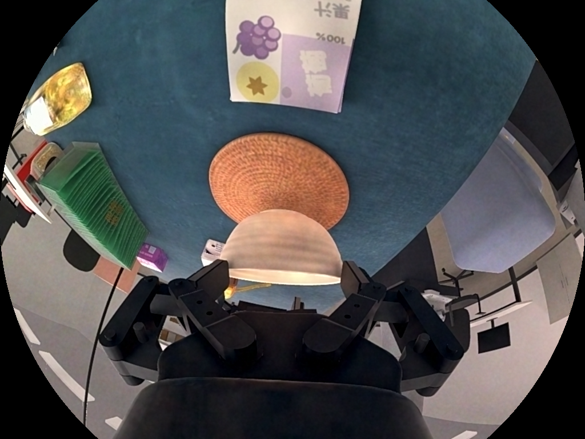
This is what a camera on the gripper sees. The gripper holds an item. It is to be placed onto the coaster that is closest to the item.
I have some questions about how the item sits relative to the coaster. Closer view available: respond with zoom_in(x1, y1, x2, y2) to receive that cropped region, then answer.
zoom_in(120, 20, 440, 340)
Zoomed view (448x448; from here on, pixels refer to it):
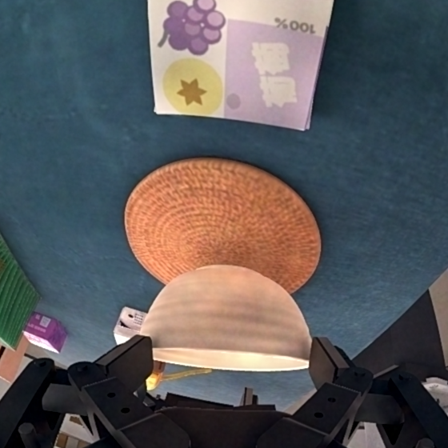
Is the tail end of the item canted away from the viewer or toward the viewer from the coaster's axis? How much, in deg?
Away, 13 degrees
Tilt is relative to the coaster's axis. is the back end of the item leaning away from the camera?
yes
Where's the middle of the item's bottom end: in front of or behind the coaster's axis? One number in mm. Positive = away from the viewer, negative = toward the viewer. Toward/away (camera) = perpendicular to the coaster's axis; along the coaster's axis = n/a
-4
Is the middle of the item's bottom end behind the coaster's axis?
No
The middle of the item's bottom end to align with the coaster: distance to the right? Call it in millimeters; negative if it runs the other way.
-13
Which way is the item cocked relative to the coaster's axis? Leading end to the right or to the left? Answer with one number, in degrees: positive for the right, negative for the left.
-7
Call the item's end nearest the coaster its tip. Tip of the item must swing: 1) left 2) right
2
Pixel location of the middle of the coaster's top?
(217, 252)
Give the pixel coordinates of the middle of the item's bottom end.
(228, 280)
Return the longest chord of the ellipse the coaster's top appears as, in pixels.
199 px
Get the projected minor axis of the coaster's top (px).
136 px
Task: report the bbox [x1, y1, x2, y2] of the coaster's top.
[125, 164, 319, 306]
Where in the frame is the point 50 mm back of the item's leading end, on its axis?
(221, 351)
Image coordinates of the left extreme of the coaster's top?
(123, 230)
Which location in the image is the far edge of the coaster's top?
(206, 302)
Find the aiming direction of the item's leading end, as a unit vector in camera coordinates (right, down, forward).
[0.07, -0.92, 0.39]
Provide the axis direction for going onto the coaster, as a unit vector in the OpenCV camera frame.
[0.14, -0.79, 0.60]
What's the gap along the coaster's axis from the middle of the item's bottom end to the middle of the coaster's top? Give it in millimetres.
26 mm
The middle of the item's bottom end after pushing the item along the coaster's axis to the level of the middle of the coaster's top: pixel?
(234, 253)
